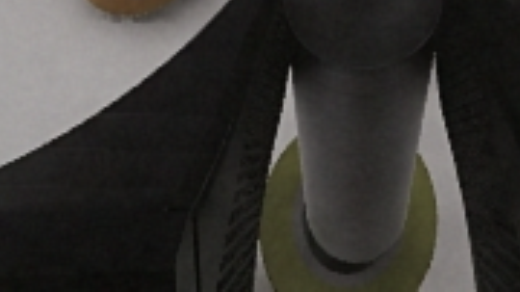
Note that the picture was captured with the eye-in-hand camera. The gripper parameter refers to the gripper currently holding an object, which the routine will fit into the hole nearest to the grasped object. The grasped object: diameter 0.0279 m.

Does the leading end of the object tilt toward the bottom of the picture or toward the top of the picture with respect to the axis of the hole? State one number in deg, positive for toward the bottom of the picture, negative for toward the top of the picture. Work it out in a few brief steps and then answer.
Leading end at (357, 200)
50 mm back along its center line: (359, 116)
If it were straight, that would be at (360, 168)
The difference has a component of 52.7 px toward the top of the picture
At about 5.32 px/mm, that's 52.7 / 5.32 = 9.9 mm
Its rear end leans asin(9.9 / 50) = 11° that way, so its leading end points toward the bottom of the picture
Answer: 11

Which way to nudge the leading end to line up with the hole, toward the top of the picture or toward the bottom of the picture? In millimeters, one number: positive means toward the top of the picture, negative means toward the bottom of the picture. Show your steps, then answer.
Leading end at (357, 200), hole at (349, 213)
Gap along the axis ≈ 26.3 mm
Pushed straight in, it lands at (355, 211)
Its miss has a component of 1.4 px toward the top of the picture
Scale that way ≈ 4.04 px/mm
Offset = 1.4 / 4.04 = 0.3 mm
Answer: -0.3

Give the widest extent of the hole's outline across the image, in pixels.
116

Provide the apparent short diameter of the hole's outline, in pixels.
93

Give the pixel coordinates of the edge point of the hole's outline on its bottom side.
(347, 274)

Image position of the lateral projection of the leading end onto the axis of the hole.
(349, 201)

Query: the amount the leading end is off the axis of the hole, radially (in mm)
2.0
